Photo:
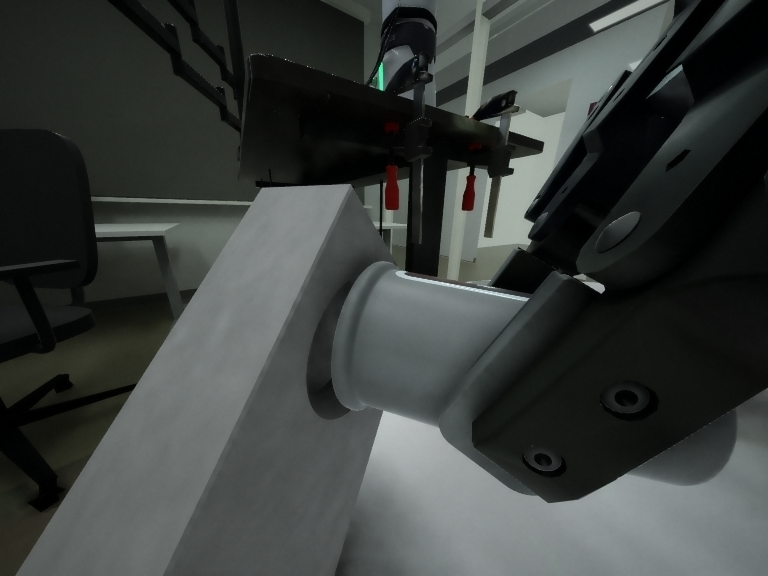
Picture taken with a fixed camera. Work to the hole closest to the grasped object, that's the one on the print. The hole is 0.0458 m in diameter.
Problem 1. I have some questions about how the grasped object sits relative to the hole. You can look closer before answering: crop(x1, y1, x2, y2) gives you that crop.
crop(240, 180, 530, 470)
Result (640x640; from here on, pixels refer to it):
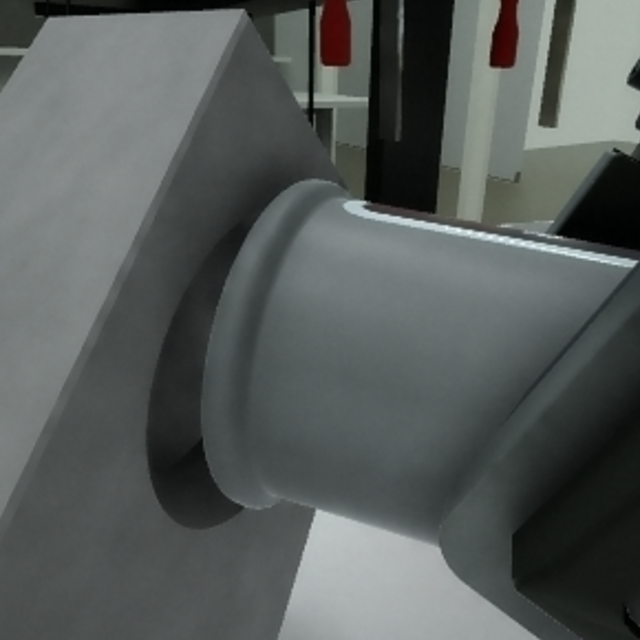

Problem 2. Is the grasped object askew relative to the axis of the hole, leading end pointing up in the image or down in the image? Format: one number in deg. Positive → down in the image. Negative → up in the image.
1

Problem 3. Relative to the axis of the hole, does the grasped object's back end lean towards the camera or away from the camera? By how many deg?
away, 3 degrees

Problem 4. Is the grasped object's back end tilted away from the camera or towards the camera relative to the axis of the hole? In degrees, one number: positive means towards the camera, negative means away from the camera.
-3
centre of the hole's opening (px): (262, 361)
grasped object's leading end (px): (289, 333)
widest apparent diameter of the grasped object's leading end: 327 px
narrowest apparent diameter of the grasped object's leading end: 132 px
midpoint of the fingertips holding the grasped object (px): (514, 455)
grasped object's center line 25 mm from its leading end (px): (466, 379)
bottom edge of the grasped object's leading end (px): (243, 496)
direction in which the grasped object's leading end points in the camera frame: [-0.91, -0.16, 0.38]
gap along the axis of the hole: 3.3 mm
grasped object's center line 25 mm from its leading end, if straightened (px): (464, 381)
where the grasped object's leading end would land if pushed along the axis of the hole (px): (269, 328)
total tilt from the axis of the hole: 3 degrees
